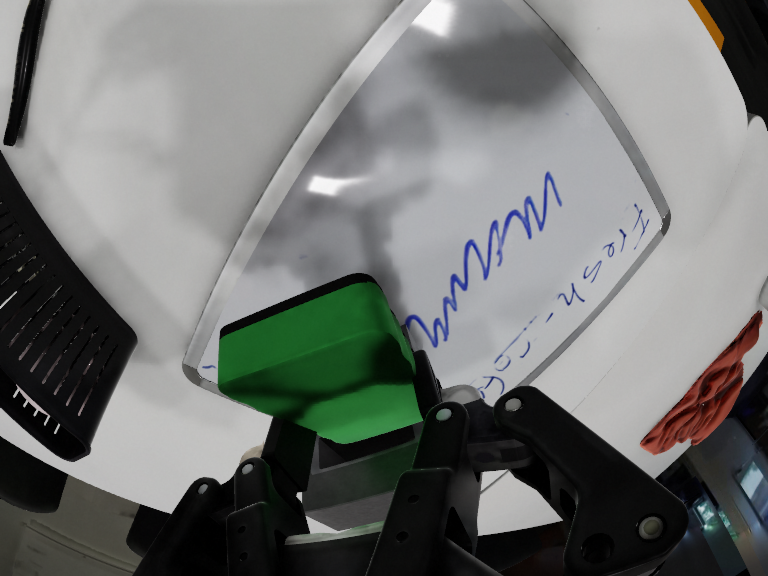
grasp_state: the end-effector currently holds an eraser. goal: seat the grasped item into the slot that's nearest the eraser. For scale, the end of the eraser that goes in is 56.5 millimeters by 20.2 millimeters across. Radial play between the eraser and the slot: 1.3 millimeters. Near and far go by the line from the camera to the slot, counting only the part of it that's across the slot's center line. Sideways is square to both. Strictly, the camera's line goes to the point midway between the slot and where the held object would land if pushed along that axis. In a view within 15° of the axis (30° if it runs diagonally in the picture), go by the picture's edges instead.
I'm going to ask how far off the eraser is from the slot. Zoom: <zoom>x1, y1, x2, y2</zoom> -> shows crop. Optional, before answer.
<zoom>230, 230, 540, 540</zoom>
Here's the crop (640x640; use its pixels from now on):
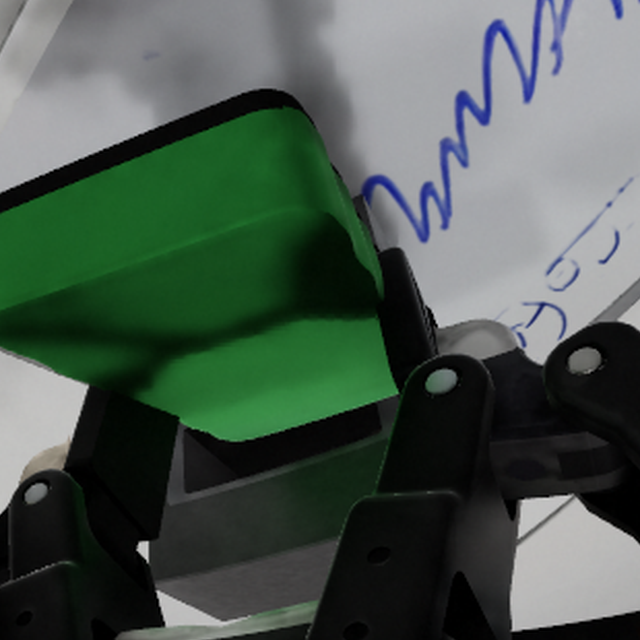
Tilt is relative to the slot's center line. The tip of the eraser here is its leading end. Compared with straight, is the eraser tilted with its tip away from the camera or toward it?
It's tilted with its tip away from the camera.
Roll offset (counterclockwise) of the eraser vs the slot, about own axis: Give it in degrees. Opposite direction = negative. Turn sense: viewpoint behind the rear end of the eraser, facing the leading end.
-1
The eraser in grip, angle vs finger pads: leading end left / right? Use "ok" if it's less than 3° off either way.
ok
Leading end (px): (323, 380)
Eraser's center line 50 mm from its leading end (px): (254, 327)
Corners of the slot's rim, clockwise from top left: (182, 428), (367, 363), (383, 431), (183, 495)
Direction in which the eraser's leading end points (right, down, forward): [0.28, 0.54, 0.80]
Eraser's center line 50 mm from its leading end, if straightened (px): (229, 261)
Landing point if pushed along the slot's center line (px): (338, 399)
